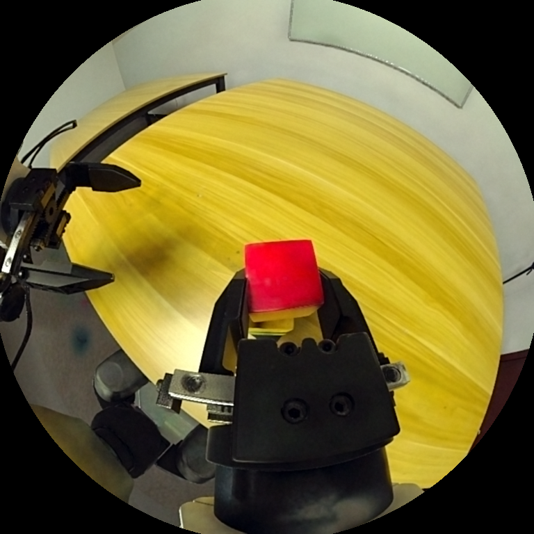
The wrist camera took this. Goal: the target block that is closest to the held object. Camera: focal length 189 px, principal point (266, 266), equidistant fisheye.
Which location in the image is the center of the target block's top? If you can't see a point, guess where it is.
(267, 302)
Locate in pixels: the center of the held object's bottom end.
(278, 292)
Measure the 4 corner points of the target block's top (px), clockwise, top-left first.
(241, 276), (293, 277), (294, 329), (239, 328)
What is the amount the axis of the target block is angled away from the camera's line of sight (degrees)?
12
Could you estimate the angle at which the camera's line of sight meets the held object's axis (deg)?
15
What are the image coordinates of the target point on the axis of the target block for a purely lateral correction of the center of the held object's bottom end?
(267, 302)
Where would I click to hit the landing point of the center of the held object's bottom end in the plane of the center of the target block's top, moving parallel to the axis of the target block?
(278, 293)
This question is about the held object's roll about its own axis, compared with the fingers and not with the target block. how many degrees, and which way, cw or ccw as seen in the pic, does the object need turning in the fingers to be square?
5° cw
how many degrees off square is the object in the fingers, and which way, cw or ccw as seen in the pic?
5° ccw
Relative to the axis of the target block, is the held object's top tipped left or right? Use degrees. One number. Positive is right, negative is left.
-1
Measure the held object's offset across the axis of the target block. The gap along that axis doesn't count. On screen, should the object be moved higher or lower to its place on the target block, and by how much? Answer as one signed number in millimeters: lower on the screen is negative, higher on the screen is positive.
-7 mm
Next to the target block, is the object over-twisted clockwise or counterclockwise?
counterclockwise
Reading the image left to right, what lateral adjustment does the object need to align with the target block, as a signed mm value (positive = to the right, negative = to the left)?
-8 mm
